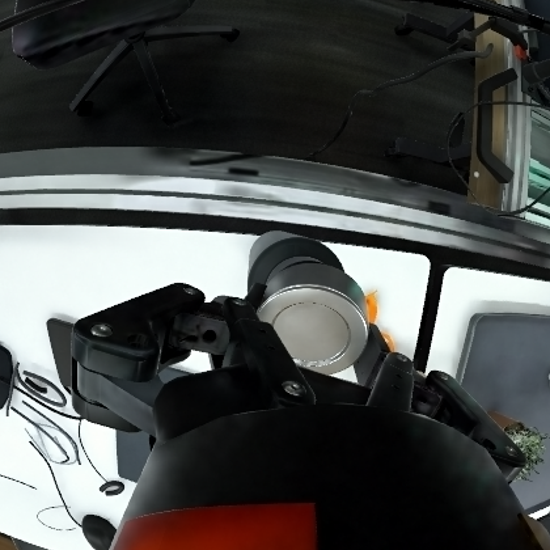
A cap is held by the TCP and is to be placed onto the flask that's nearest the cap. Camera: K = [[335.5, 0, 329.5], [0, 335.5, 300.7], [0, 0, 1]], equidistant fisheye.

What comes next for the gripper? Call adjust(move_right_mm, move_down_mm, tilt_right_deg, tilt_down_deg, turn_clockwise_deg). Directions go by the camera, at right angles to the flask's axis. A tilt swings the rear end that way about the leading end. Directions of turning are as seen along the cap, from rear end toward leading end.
adjust(0.2, 0.3, 15, -20, 0)
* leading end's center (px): [313, 310]
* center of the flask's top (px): [307, 301]
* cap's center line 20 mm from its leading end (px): [310, 334]
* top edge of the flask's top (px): [306, 260]
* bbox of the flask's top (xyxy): [266, 260, 347, 340]
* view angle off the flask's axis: 16°

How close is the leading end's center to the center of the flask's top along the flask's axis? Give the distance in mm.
Unclear at this size: roughly 9 to 30 mm. A closer look would help.
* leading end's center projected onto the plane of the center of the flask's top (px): [307, 301]
